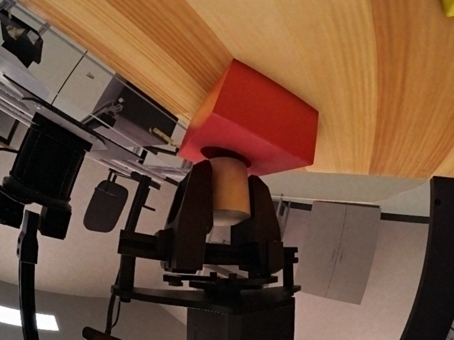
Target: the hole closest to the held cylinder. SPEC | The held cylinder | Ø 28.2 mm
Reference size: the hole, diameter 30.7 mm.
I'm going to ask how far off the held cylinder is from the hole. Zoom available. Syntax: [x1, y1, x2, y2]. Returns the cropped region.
[140, 120, 270, 250]
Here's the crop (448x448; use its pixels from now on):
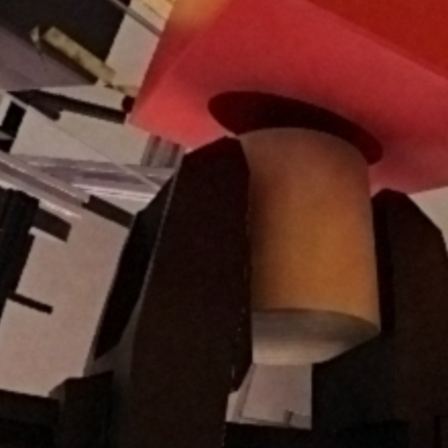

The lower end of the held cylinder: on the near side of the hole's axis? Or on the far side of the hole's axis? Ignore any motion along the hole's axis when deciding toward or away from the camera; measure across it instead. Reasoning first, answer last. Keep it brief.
Leading end at (285, 173), hole at (294, 132)
Gap along the axis ≈ 6.7 mm
Pushed straight in, it lands at (296, 137)
Its miss has a component of 3.9 px to the far side
Scale that way ≈ 1.82 px/mm
Offset = 3.9 / 1.82 = 2.1 mm
=> far side

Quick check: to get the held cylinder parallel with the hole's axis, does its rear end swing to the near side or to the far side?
far side

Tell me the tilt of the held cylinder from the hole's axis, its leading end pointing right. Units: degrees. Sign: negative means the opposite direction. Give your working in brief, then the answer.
Leading end at (285, 173)
20 mm back along its center line: (286, 283)
If it were straight, that would be at (250, 286)
The difference has a component of 32.0 px right
At about 6.28 px/mm, that's 32.0 / 6.28 = 5.1 mm
Its rear end leans asin(5.1 / 20) = 15° that way, so its leading end points left
=> -15

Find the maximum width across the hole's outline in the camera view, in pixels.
182 px

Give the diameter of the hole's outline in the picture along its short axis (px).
58 px

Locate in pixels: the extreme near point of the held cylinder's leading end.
(292, 125)

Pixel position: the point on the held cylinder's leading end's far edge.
(279, 212)

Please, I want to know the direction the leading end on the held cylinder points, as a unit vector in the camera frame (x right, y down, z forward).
[-0.02, -0.85, 0.52]

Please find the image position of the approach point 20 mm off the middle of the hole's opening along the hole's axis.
(260, 244)
